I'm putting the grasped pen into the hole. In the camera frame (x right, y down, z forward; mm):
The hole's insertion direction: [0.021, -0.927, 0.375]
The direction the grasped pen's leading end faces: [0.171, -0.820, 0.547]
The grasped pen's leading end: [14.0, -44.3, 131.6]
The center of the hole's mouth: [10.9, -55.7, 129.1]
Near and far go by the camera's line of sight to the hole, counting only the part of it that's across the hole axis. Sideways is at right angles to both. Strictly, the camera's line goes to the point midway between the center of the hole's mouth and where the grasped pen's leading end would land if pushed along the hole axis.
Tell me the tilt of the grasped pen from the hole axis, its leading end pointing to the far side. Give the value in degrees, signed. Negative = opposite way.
+12.4
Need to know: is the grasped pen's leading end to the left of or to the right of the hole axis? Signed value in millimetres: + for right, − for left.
+2.6
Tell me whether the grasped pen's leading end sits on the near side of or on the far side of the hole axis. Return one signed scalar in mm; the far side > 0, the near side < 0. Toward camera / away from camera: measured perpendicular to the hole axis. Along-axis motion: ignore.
+6.9
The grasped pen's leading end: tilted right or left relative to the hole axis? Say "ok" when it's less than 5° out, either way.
right
